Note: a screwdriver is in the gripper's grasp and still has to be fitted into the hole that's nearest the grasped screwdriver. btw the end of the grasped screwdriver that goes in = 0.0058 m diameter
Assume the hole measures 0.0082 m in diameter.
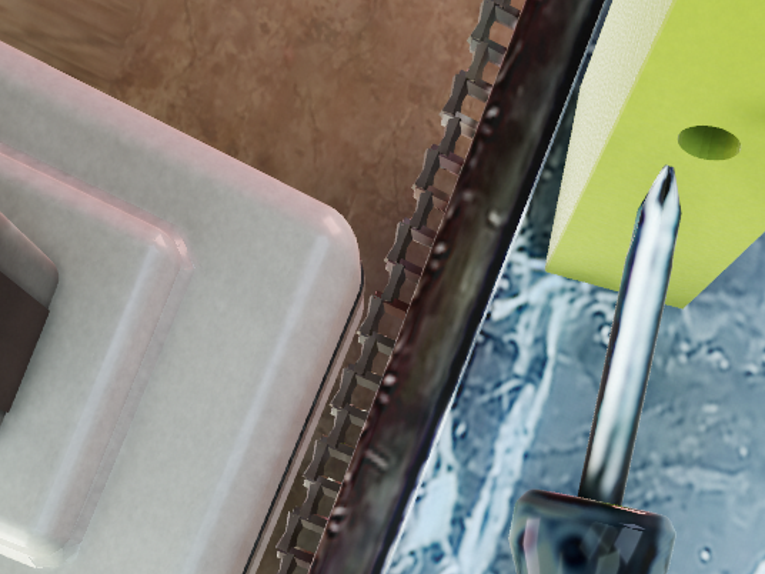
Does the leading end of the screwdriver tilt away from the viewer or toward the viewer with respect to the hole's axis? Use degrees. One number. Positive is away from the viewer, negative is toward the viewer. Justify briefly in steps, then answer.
If it were straight, the screwdriver would be seen about 64° from end-on
It's seen about 71° from end-on
Its rear end leans 71 - 64 = 7° away from the viewer, so its leading end points toward the viewer
Answer: -7
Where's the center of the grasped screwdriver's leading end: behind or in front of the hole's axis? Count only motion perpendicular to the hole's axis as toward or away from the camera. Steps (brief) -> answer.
Leading end at [668, 167], hole at [709, 143]
Gap along the axis ≈ 7.0 mm
Pushed straight in, it lands at [680, 107]
Its miss has a component of 30.0 px toward the viewer
Scale that way ≈ 4.43 px/mm
Offset = 30.0 / 4.43 = 6.8 mm
Answer: In front
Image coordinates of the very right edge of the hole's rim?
[740, 149]
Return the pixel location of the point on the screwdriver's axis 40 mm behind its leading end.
[599, 501]
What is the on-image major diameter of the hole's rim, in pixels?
65 px
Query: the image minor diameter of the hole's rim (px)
34 px
